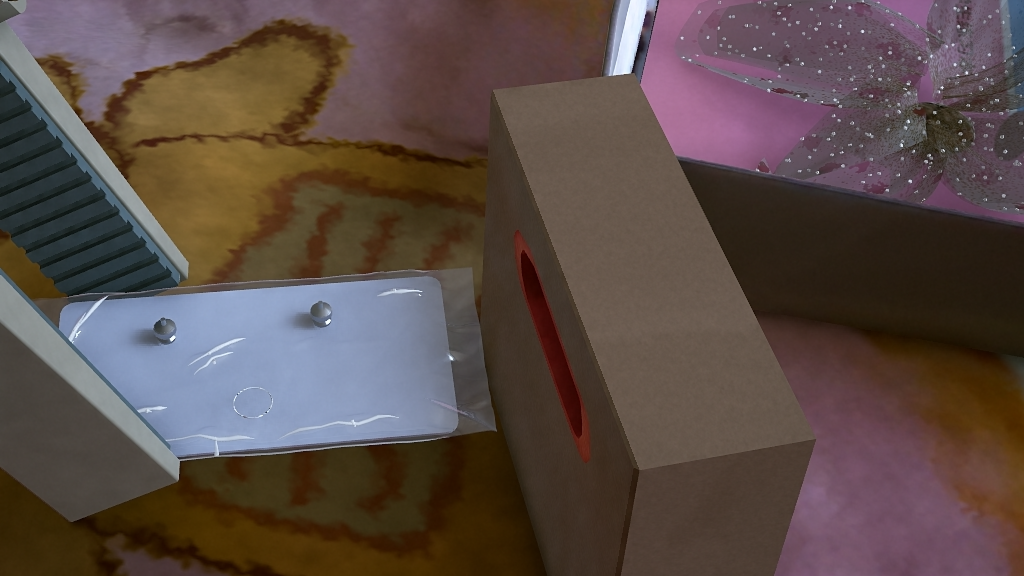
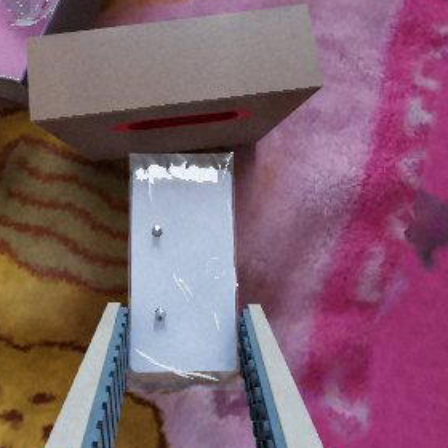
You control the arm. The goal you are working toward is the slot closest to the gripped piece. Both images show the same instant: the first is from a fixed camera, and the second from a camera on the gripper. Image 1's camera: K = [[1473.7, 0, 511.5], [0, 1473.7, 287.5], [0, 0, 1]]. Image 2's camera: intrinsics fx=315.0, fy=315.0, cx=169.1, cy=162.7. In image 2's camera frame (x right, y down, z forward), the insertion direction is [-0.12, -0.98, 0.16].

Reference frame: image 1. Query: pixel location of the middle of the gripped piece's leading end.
[484, 346]
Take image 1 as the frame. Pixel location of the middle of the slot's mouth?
[549, 338]
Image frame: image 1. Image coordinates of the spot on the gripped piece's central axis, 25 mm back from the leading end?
[342, 356]
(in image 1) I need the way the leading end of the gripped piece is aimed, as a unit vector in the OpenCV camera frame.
[0.99, -0.07, 0.11]
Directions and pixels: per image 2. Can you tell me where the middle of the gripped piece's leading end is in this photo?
[181, 152]
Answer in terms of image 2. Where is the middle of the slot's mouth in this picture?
[183, 121]
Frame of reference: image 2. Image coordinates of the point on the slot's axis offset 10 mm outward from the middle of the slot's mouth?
[186, 147]
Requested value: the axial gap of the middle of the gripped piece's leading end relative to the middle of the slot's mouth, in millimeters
11.3
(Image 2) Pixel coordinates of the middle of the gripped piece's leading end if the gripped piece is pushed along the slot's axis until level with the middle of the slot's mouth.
[177, 123]
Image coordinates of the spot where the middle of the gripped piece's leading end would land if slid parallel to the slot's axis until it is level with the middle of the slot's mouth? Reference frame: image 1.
[546, 336]
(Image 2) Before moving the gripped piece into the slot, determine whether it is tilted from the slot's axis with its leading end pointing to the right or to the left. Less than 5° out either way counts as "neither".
Right
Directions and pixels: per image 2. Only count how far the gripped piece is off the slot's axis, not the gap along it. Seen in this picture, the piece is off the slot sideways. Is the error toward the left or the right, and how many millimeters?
Toward the left, 2.2 mm
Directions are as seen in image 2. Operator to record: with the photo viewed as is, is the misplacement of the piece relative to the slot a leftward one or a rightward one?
Leftward
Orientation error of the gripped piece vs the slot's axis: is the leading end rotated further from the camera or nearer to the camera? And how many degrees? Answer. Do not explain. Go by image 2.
0.8° nearer
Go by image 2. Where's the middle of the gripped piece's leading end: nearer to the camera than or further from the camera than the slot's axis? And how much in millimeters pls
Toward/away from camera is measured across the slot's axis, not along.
1.7 mm further
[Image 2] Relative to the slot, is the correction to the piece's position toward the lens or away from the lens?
Toward the lens
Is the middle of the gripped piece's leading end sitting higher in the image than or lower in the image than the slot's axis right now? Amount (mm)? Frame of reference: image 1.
0.4 mm higher
